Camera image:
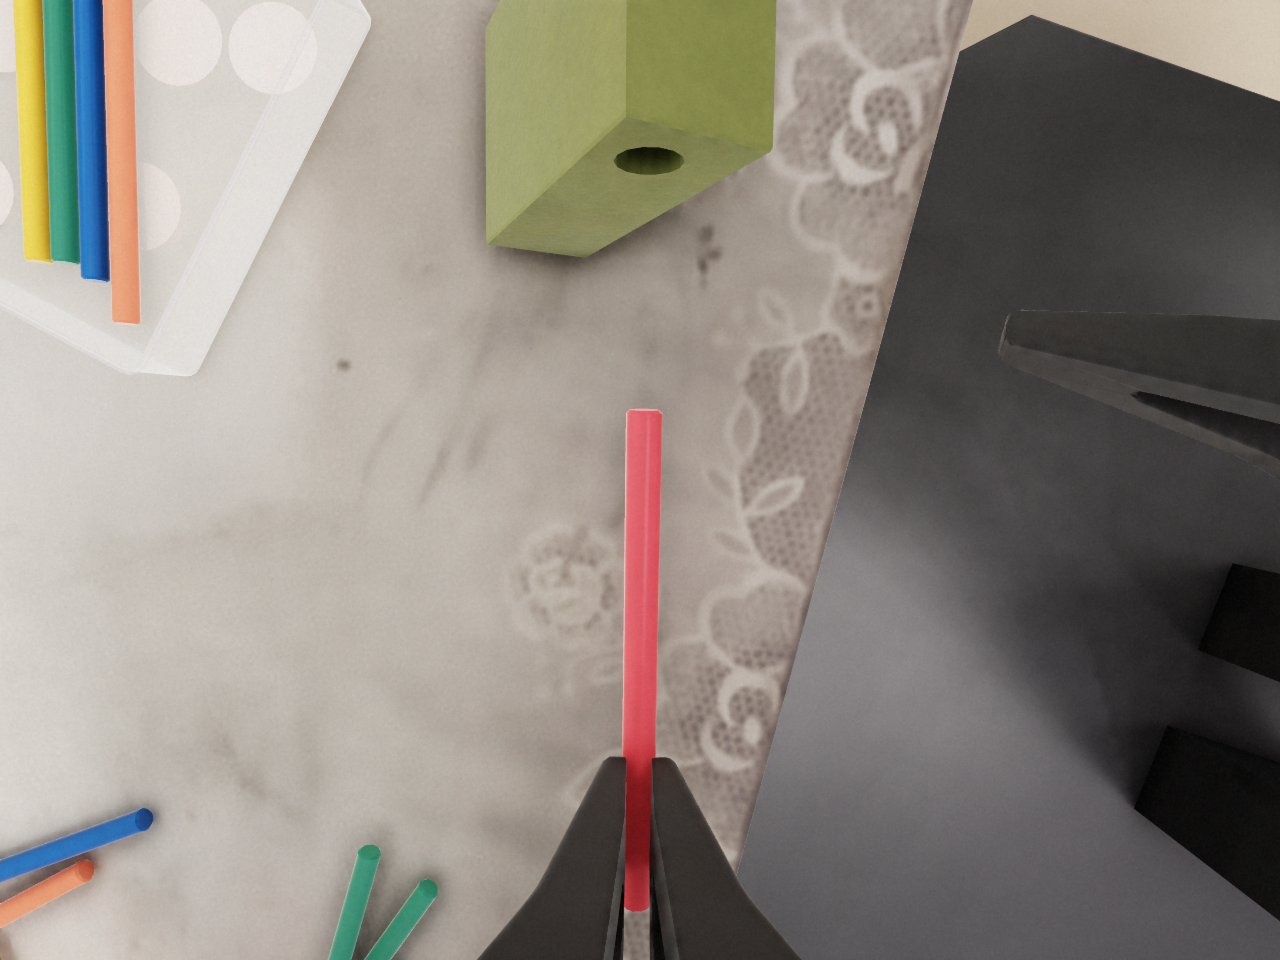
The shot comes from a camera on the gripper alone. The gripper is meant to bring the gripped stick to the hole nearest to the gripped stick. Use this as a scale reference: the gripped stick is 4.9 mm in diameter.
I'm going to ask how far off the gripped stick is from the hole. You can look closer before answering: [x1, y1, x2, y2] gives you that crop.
[290, 0, 1080, 790]
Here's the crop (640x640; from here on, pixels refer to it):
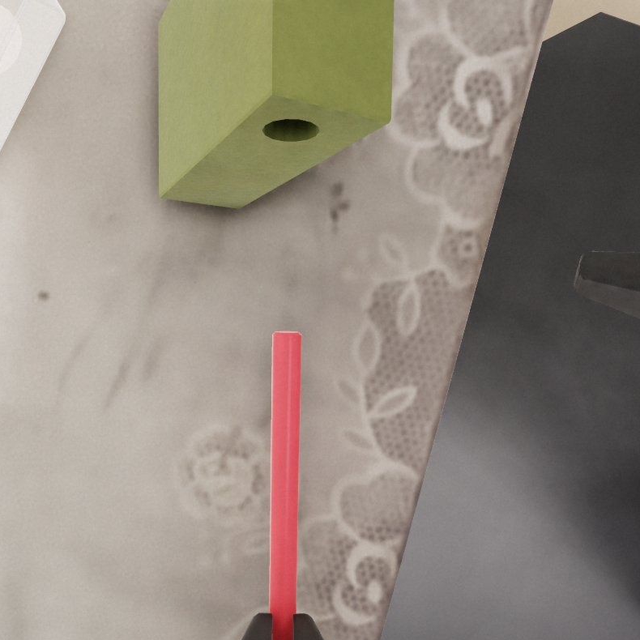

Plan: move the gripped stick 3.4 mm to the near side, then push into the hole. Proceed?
Not yet. That move goes the wrong way. Swing the gripped stick's tail end 6° to the near side, pivoting on its leading end. Move the gripped stick 3.4 mm to the far side. Then slide it straight in.

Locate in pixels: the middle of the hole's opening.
(290, 130)

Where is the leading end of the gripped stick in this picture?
(287, 331)

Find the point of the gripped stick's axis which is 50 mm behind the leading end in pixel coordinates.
(282, 609)

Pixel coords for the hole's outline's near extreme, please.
(291, 118)

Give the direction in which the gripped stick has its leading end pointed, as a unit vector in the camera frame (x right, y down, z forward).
[0.01, -0.99, -0.17]

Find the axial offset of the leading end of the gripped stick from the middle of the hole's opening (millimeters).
33.6 mm

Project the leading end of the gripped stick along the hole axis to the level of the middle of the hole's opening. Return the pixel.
(289, 122)
